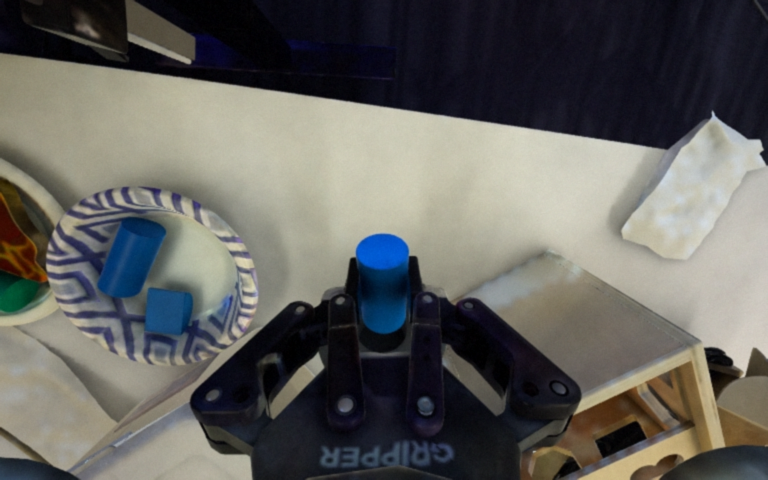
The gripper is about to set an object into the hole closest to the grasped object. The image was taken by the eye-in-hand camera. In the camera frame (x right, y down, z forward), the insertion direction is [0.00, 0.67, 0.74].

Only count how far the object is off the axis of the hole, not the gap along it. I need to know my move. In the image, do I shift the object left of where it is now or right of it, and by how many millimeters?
Left of it, 1.8 mm
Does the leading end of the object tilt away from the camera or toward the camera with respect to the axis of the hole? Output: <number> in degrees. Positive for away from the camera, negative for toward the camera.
-7
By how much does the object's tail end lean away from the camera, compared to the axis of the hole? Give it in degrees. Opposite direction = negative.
7
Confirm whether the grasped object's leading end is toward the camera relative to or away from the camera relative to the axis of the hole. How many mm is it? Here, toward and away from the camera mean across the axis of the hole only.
Away, 3.8 mm
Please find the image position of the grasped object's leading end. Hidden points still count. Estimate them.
[384, 314]
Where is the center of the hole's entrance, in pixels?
[381, 327]
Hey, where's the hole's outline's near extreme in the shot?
[381, 352]
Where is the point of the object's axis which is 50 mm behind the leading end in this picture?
[382, 262]
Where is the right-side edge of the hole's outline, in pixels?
[406, 327]
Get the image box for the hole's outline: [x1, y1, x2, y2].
[356, 305, 406, 352]
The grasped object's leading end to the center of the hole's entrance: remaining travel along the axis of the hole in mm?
11.3 mm
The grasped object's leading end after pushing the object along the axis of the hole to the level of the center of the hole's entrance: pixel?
[384, 322]
